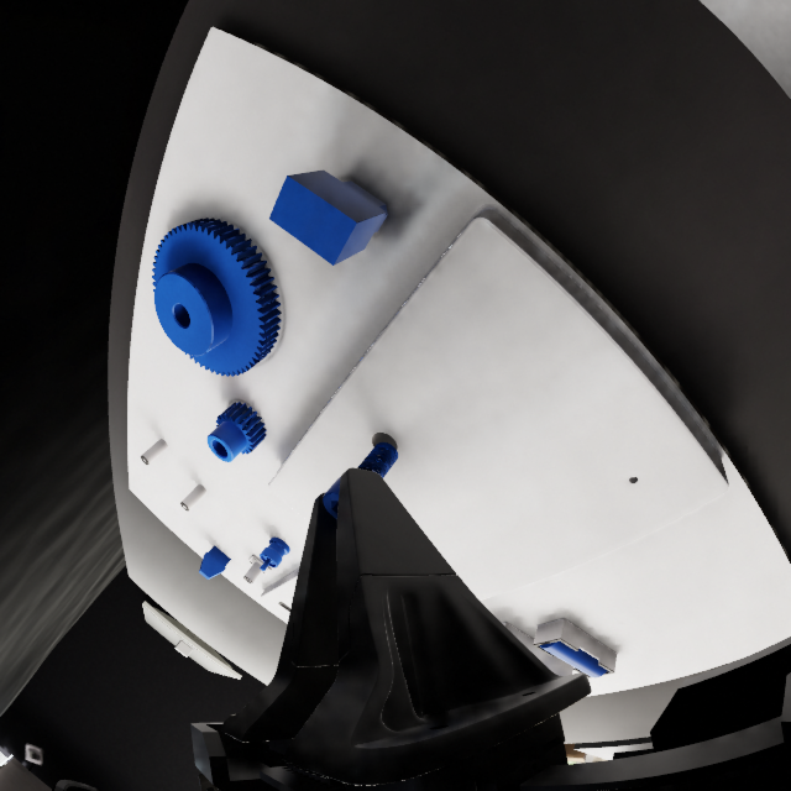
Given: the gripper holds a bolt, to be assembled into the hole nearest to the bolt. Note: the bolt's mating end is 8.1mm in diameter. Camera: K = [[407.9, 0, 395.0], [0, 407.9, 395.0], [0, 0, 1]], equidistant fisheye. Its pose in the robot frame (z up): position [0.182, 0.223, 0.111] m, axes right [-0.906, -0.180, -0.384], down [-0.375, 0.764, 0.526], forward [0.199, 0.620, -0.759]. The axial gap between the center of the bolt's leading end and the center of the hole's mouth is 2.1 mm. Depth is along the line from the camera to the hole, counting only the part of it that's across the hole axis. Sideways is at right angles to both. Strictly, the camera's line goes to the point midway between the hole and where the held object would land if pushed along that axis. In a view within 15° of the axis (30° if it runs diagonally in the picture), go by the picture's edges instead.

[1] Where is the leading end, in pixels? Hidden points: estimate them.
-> (387, 451)
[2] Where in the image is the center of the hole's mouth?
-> (384, 443)
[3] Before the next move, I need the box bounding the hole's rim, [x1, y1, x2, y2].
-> [371, 433, 396, 454]
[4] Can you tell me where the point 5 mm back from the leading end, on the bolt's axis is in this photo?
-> (379, 460)
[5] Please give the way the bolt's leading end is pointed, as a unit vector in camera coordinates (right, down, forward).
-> [0.44, -0.49, 0.75]
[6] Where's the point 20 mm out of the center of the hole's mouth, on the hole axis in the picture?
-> (356, 485)
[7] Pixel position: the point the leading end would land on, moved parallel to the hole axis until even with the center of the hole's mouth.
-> (389, 447)
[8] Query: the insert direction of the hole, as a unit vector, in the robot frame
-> [0.00, 0.00, -1.00]
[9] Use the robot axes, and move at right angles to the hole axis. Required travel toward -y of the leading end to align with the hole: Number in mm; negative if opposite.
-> 0.6
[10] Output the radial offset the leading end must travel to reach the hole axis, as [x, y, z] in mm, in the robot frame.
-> [2.1, -0.6, 0.0]
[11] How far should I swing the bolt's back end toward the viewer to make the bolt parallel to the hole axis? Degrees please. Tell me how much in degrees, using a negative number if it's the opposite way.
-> -0.1
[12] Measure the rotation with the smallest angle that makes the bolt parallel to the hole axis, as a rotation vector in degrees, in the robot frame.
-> [-1, -4, 0]
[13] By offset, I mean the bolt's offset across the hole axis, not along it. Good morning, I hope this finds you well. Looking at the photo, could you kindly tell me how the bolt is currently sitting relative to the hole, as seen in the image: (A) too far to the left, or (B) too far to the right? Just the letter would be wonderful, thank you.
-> B
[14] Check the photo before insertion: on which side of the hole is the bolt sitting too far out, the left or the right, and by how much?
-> The right, 2.2 mm
